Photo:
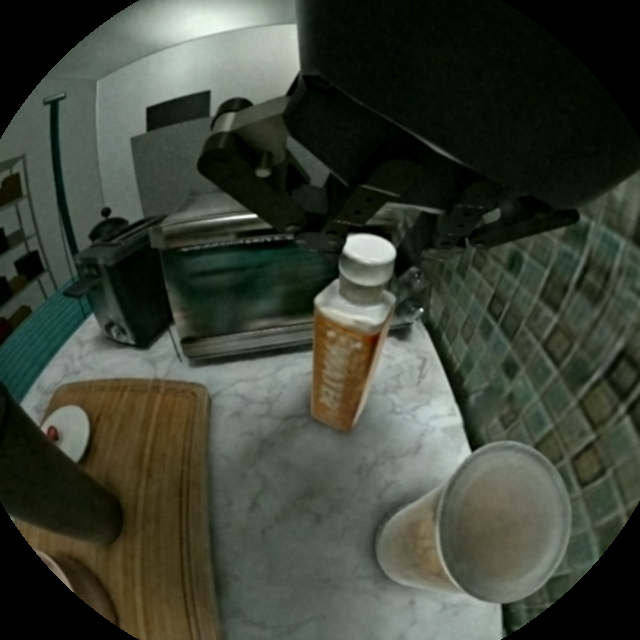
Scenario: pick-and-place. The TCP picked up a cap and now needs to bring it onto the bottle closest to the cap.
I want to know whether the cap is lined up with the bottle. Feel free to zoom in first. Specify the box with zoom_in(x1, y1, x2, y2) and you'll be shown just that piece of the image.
zoom_in(330, 200, 430, 300)
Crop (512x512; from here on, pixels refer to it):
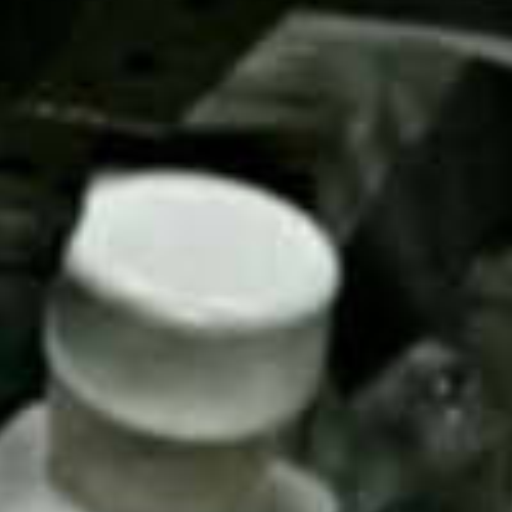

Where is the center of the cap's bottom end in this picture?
(182, 355)

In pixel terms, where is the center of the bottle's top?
(168, 377)

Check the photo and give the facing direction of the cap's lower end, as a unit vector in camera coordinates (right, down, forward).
[-0.02, 0.67, 0.74]

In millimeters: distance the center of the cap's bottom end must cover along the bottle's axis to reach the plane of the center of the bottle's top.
5 mm

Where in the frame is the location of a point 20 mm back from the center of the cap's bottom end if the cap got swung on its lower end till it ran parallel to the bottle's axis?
(200, 232)

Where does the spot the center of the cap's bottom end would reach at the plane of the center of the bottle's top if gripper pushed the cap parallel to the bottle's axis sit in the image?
(178, 384)

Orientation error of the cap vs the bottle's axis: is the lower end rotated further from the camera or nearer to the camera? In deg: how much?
Further, 11°

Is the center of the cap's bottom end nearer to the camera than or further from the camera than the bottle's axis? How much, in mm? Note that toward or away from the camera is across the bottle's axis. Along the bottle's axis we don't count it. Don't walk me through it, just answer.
Nearer, 2 mm
